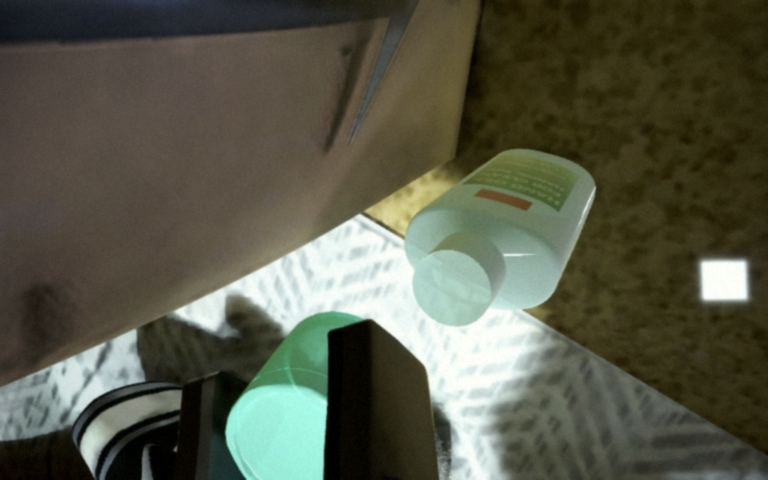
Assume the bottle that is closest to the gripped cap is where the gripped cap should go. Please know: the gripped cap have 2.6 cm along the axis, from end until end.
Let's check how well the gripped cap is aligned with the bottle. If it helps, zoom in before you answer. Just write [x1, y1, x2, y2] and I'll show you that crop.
[130, 40, 570, 480]
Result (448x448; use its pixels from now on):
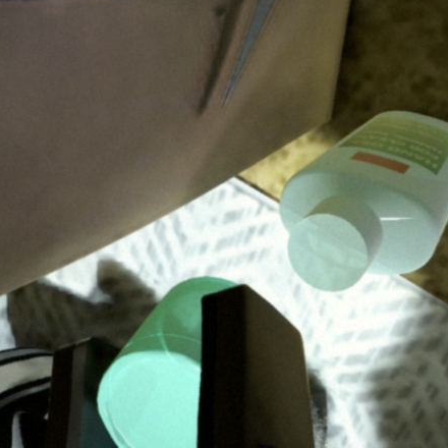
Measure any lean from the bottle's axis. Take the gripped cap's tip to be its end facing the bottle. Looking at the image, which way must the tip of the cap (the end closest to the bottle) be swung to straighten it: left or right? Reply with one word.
right
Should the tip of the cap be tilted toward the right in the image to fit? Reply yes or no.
yes
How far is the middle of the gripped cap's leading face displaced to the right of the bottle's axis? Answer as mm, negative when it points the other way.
-12.0
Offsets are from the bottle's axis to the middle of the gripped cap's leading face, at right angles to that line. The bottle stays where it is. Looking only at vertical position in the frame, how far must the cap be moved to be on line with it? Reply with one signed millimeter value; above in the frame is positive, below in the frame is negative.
+6.1 mm
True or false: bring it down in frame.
False
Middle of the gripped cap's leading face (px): (214, 331)
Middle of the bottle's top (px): (326, 253)
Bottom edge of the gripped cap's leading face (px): (216, 384)
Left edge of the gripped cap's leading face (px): (156, 324)
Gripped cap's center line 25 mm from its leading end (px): (167, 414)
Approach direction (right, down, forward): [0.38, -0.29, 0.87]
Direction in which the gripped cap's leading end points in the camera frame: [0.22, -0.33, 0.92]
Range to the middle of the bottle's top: 14.7 cm
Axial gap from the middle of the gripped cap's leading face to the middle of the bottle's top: 29.0 mm
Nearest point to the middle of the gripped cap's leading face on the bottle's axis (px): (276, 313)
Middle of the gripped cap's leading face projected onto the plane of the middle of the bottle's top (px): (273, 271)
